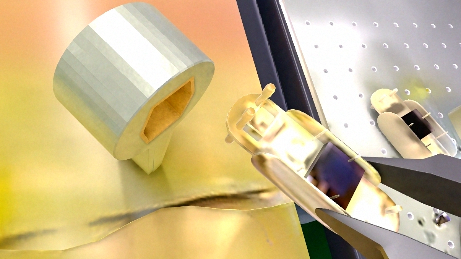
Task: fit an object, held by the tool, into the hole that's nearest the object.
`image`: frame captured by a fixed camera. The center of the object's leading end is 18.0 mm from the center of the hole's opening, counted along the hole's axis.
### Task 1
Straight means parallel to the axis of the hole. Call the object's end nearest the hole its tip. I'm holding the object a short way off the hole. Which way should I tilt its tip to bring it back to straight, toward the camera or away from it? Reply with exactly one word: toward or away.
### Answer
away
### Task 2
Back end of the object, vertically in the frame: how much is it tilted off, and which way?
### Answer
5°, up
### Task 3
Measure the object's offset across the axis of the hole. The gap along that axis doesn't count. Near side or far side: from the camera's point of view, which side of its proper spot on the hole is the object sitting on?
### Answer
Far side
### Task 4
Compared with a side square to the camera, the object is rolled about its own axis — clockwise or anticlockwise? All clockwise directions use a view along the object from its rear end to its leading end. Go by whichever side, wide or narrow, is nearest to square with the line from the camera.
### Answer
Clockwise
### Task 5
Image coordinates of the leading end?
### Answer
(233, 103)
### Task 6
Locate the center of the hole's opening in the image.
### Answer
(168, 112)
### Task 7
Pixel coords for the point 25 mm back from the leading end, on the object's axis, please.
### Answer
(276, 138)
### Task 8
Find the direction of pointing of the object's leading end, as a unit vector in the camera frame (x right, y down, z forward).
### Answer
[-0.77, -0.63, 0.02]
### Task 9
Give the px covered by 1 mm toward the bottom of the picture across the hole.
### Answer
2.2
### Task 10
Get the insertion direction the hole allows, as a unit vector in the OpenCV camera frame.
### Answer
[-0.72, -0.69, 0.09]
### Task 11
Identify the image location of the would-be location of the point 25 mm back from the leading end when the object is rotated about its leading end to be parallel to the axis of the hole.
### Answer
(273, 141)
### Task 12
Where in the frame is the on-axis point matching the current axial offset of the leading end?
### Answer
(196, 140)
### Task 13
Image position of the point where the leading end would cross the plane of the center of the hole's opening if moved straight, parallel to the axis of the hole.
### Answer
(205, 76)
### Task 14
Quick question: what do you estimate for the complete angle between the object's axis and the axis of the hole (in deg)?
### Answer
6
